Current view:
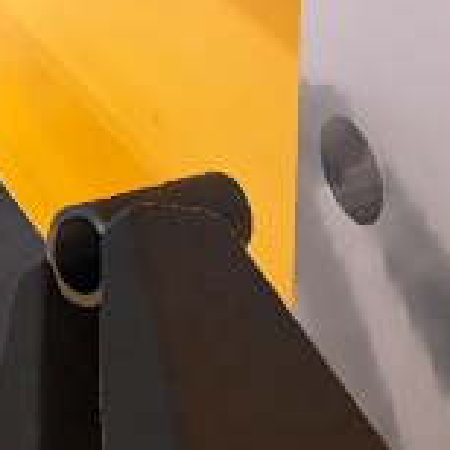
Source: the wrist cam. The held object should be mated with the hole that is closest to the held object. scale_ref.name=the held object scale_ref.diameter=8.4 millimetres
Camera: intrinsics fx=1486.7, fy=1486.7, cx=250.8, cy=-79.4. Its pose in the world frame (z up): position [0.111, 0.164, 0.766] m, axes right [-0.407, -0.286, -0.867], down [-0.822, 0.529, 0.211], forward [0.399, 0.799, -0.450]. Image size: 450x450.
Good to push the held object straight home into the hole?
Not yet. Tilt the held object's tail end 2° down in the image and 25° away from the camera, pivoting on its leading end. Shift the held object 2.4 mm away from the camera. Then slide it straight in.
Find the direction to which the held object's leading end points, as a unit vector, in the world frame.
[0.07, 0.42, -0.90]
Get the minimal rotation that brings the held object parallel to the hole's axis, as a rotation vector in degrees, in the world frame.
[-25, 4, 0]
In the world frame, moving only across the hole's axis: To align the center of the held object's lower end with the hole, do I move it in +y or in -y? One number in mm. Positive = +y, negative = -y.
2.3
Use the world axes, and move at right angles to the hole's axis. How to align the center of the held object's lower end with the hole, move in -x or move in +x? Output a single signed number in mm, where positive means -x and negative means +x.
-0.7
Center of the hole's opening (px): x=350, y=170
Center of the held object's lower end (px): x=220, y=216
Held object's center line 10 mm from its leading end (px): x=146, y=236
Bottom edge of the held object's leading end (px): x=234, y=260
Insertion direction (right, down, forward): [0.87, -0.21, 0.45]
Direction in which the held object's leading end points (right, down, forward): [0.63, -0.03, 0.77]
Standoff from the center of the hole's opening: 15.7 mm
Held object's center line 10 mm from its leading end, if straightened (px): x=123, y=249
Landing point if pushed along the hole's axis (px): x=361, y=167
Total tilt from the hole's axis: 25°
